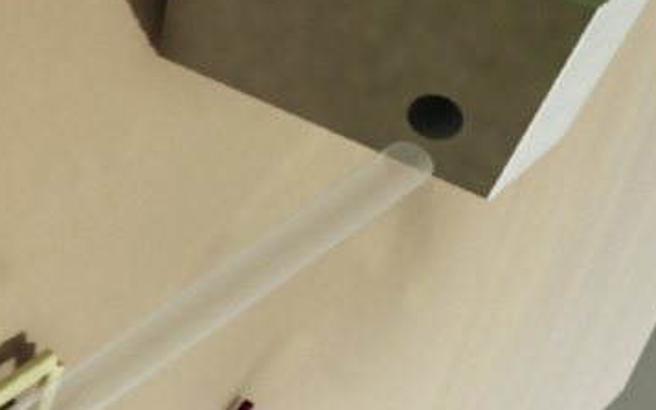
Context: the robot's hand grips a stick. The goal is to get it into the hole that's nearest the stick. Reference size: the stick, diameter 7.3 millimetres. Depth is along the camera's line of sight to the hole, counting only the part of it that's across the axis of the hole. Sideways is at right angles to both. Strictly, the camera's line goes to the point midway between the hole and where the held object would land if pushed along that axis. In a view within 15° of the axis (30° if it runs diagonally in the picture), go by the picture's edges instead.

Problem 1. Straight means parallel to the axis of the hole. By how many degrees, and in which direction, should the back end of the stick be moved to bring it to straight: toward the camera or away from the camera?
3°, toward the camera

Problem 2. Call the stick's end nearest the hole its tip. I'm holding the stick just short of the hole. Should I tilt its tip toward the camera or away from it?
Away from the camera.

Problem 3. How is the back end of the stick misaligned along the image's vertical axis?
Tilted up

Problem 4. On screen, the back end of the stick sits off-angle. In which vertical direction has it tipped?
Up

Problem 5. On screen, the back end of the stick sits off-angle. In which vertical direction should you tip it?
Down

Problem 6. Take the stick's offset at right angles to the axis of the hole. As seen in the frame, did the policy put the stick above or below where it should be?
Below

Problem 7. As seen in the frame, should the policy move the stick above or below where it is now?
Above

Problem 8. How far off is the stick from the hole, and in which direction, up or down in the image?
2.8 mm down
